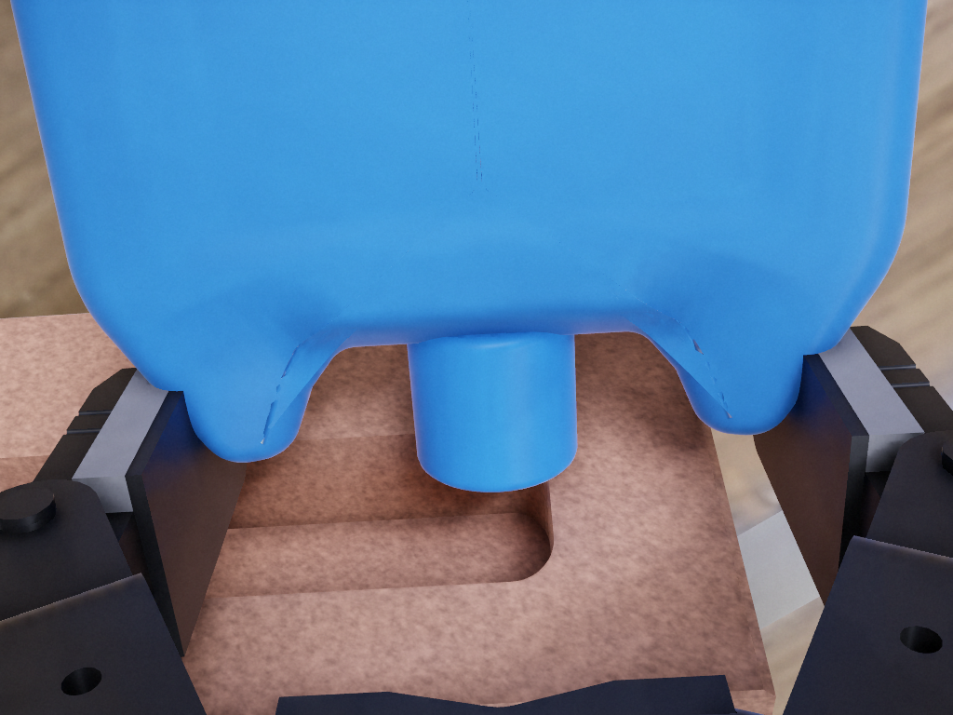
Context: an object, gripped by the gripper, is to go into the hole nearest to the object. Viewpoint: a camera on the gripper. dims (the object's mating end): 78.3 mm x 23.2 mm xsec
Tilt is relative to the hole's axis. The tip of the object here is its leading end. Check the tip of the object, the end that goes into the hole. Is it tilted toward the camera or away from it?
Toward the camera
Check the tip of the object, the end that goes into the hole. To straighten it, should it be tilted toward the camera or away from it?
Away from it
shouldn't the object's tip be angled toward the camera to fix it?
no
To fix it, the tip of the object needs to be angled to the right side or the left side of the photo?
It needs to be angled to the right side.
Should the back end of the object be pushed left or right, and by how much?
Left, 5°
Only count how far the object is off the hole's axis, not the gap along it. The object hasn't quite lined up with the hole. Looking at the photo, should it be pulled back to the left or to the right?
It should be pulled back to the left.
